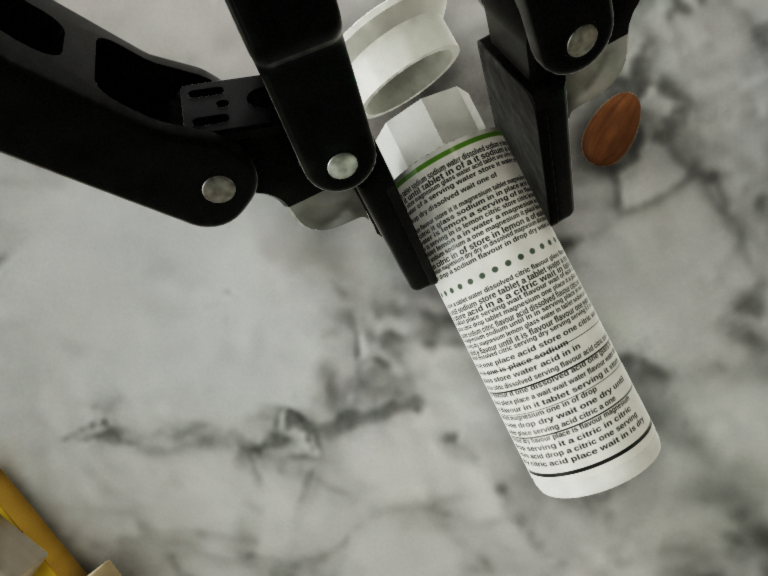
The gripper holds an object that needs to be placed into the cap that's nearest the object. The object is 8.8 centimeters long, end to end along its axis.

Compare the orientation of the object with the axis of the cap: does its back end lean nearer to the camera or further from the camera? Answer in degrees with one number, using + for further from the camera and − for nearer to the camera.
-6
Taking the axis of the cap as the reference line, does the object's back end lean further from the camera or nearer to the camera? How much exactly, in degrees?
nearer, 6°
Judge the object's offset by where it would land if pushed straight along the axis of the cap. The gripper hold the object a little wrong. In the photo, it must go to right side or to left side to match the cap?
Right side
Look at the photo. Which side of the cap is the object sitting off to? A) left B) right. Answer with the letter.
A
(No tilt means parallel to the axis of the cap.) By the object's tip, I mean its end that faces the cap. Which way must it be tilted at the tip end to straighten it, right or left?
left
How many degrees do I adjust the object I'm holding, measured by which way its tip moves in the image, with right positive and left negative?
-4°
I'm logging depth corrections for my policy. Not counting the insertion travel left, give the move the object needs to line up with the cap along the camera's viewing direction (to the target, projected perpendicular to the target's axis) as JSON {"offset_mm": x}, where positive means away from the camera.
{"offset_mm": 9}
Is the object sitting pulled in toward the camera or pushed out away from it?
Pulled in toward the camera, 9 mm.
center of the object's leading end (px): [421, 117]
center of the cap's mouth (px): [409, 84]
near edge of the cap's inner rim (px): [401, 71]
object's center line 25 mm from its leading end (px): [470, 213]
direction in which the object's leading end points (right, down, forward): [-0.44, -0.90, 0.05]
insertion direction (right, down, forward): [-0.53, -0.85, -0.03]
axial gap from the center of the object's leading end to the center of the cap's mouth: 10 mm
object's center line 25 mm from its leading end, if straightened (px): [477, 209]
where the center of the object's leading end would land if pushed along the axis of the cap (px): [398, 79]
